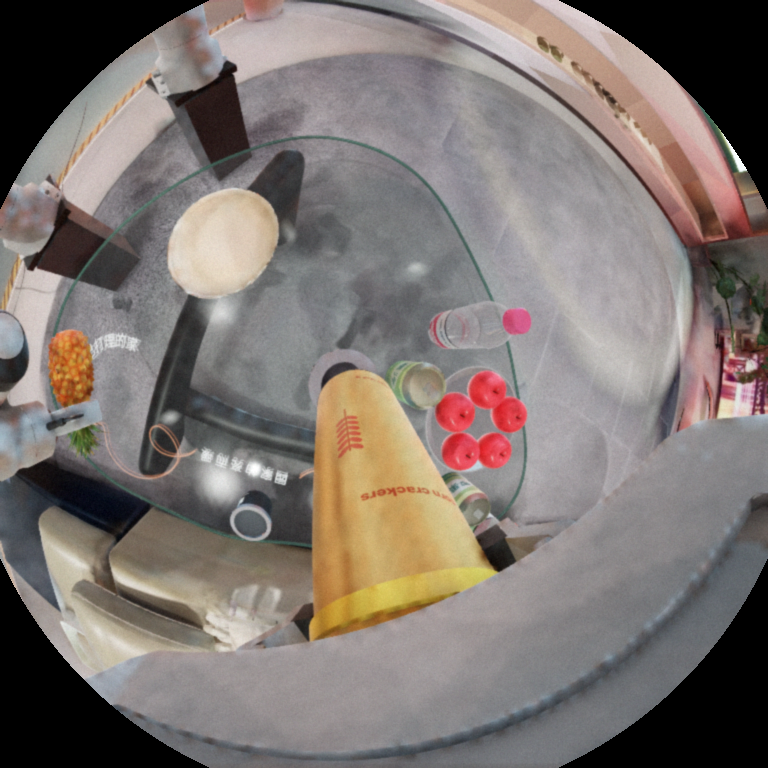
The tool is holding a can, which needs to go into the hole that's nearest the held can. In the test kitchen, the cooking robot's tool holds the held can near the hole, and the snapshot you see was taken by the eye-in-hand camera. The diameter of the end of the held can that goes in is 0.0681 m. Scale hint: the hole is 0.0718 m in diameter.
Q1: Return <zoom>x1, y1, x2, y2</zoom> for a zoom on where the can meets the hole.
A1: <zoom>170, 290, 550, 670</zoom>
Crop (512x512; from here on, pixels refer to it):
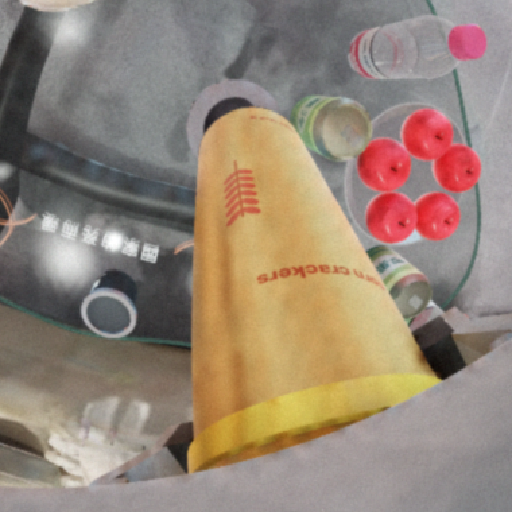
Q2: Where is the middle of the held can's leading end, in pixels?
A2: [250, 156]
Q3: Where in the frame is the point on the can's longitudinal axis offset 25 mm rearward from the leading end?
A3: [254, 173]
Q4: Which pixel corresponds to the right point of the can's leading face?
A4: [301, 155]
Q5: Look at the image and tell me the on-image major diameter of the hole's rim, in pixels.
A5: 64
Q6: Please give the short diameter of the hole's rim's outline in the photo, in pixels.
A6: 63
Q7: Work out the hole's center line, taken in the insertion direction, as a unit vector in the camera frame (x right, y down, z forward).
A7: [-0.24, -0.11, 0.96]
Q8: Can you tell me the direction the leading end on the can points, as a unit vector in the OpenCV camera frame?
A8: [-0.18, -0.34, 0.92]
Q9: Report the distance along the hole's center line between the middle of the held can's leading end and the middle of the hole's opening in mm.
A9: Can't tell exactly when looking along the axis: about 164 to 209 mm. A side view would settle it.
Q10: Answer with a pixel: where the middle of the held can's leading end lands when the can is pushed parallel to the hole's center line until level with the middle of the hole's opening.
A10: [225, 126]
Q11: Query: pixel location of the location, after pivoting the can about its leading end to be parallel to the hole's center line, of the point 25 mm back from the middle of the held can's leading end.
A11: [257, 163]
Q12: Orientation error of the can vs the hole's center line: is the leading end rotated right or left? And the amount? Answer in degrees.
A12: 3° right
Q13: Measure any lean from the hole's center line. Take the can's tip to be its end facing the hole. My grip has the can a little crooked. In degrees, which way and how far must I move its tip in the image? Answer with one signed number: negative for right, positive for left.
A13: 3°
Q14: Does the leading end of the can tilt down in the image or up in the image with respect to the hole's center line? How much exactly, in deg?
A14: 13° up
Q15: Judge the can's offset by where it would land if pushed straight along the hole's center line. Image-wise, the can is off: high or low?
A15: High
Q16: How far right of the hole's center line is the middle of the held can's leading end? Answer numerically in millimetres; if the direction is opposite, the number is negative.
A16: -11.2
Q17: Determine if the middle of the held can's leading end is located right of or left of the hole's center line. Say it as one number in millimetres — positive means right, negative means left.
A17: -11.2
